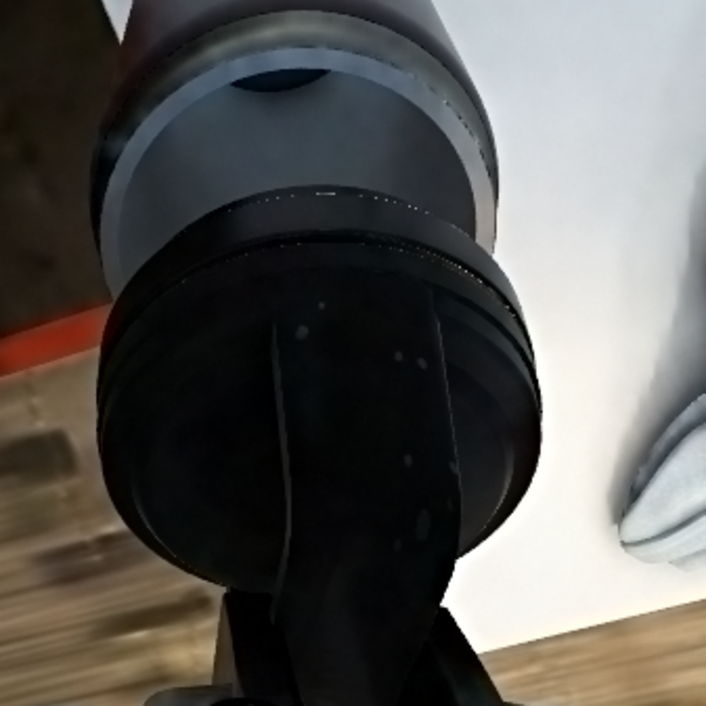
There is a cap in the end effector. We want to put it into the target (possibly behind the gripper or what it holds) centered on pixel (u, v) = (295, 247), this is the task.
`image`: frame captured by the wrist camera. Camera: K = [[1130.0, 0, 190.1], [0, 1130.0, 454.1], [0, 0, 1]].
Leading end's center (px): (307, 342)
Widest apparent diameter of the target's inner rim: 361 px
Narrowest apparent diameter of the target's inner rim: 325 px
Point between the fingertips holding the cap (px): (324, 655)
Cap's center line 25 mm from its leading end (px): (316, 438)
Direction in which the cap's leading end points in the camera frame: [0.01, -0.73, 0.68]
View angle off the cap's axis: 41°
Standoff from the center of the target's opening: 0.019 m
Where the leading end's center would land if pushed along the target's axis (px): (302, 294)
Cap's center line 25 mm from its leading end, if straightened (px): (315, 418)
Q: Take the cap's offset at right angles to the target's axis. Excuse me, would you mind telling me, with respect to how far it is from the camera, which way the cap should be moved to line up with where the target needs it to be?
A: Nearer the camera
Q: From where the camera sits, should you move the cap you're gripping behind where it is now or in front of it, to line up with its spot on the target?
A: In front
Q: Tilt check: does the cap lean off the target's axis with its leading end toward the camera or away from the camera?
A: Toward
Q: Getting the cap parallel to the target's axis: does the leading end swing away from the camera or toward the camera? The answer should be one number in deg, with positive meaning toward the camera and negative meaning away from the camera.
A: -10
